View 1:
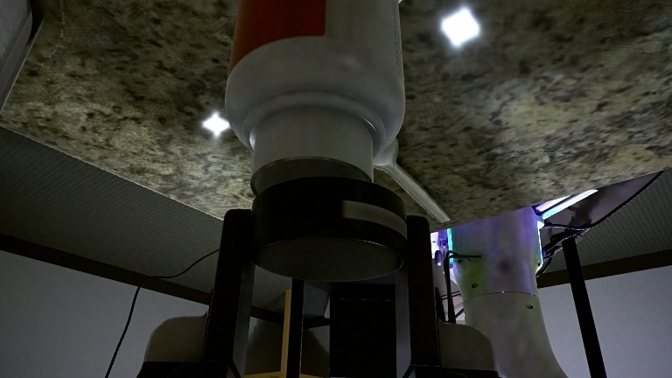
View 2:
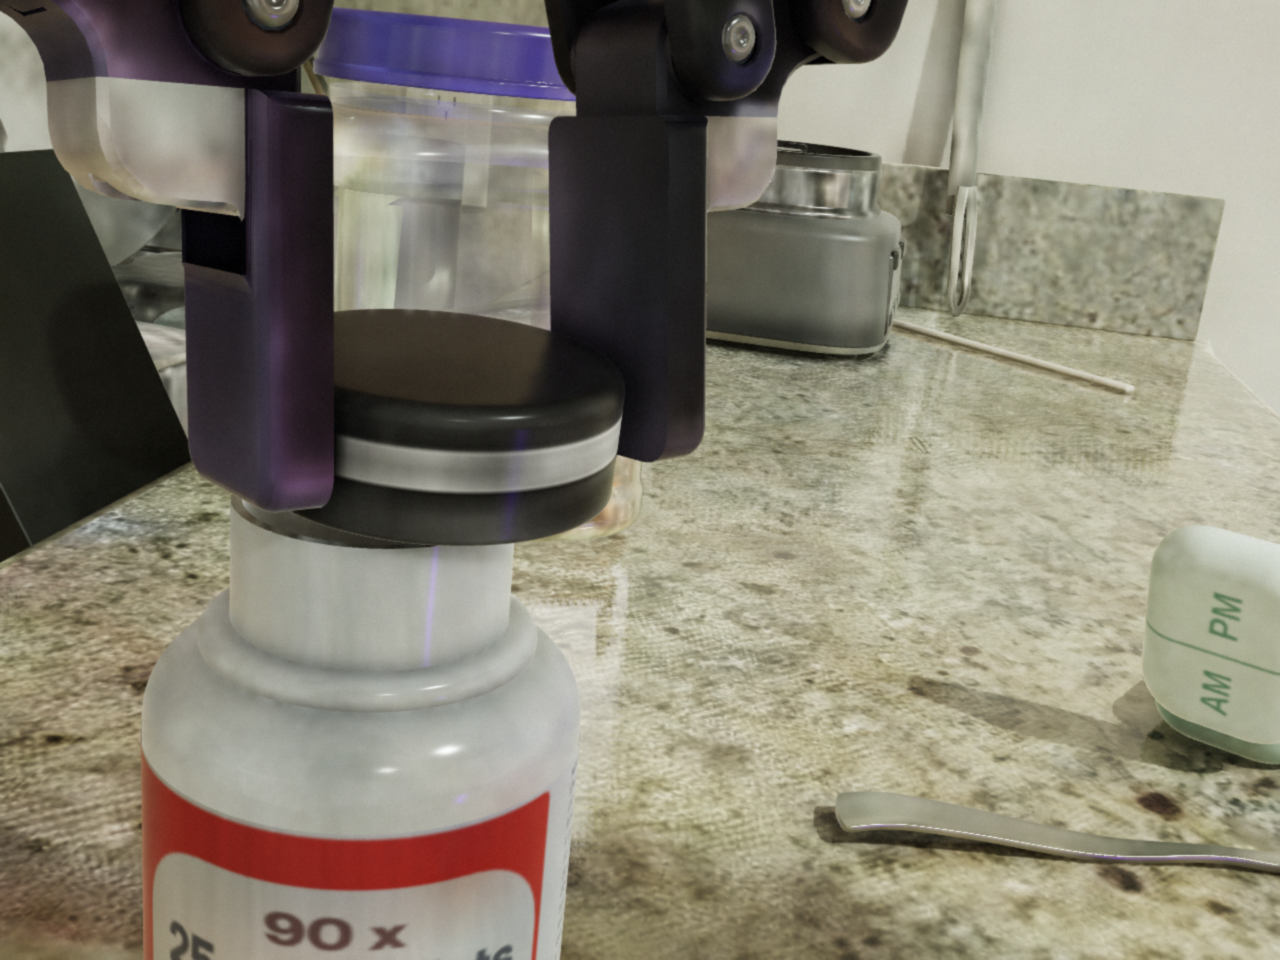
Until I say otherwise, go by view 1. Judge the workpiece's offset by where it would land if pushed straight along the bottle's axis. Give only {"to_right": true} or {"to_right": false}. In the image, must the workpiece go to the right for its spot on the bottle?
{"to_right": false}

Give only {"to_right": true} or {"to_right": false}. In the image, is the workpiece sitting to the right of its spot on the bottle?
{"to_right": true}

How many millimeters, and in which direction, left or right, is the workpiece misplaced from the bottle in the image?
4.6 mm, right

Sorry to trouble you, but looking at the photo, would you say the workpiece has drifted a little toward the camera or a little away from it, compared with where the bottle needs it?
away

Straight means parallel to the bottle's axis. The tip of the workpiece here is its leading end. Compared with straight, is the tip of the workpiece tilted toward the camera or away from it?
The tip is tilted 3° toward the camera.

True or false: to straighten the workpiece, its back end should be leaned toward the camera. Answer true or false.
true
